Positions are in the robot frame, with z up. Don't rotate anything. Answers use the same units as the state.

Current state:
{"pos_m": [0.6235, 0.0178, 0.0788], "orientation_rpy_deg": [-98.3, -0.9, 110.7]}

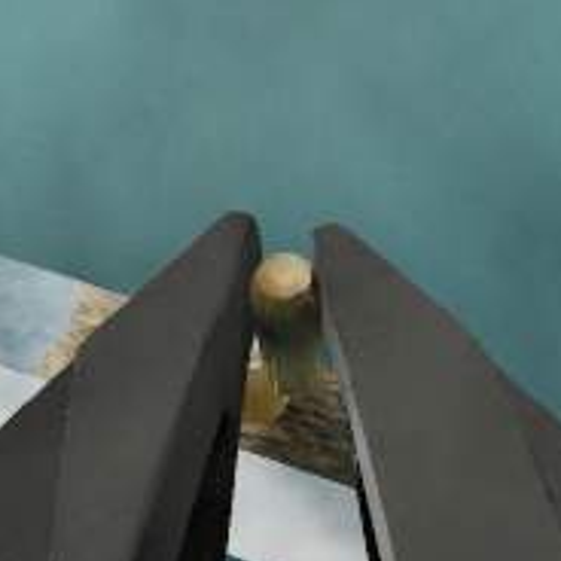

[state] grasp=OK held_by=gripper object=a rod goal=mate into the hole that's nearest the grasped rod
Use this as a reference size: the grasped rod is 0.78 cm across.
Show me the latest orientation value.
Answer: [-98.3, -0.9, 110.7]
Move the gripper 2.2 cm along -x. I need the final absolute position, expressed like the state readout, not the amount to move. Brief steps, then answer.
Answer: Now at [0.6235, 0.0178, 0.0788]
Move by [-0.0220, 0.0000, 0.0000]
x: 0.6235 - 0.0220 = 0.6015
y: 0.0178 + 0.0000 = 0.0178
z: 0.0788 + 0.0000 = 0.0788
Final answer: [0.6015, 0.0178, 0.0788]
